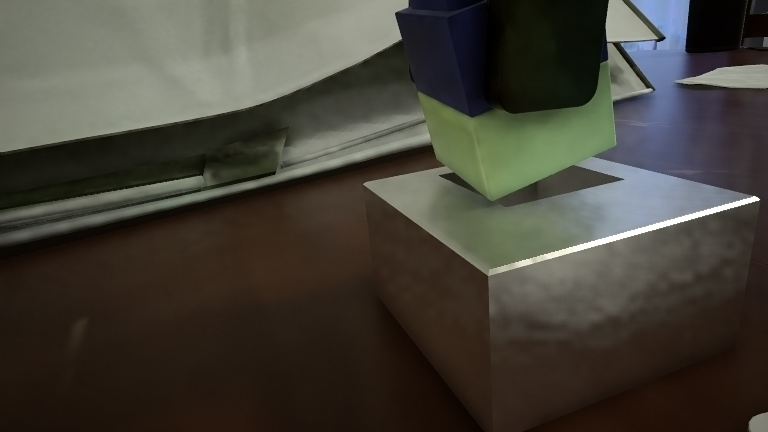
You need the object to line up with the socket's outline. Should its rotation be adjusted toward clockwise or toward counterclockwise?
It should be adjusted toward counterclockwise.

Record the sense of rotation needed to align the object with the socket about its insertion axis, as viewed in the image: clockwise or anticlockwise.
anticlockwise

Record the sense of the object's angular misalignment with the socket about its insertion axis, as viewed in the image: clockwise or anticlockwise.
clockwise

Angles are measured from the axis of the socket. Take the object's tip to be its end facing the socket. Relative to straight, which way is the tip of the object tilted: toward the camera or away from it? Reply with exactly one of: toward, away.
away

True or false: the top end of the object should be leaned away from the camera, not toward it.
True

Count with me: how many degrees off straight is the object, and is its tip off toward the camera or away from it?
12.4 degrees, away from the camera.

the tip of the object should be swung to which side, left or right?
left

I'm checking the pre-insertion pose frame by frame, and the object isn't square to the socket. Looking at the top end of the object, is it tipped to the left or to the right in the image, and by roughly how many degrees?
To the left, about 9.4°

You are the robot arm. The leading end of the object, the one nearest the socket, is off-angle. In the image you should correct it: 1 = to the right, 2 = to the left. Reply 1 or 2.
2

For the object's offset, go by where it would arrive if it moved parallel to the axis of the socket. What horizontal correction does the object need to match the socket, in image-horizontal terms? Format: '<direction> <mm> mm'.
right 1.6 mm
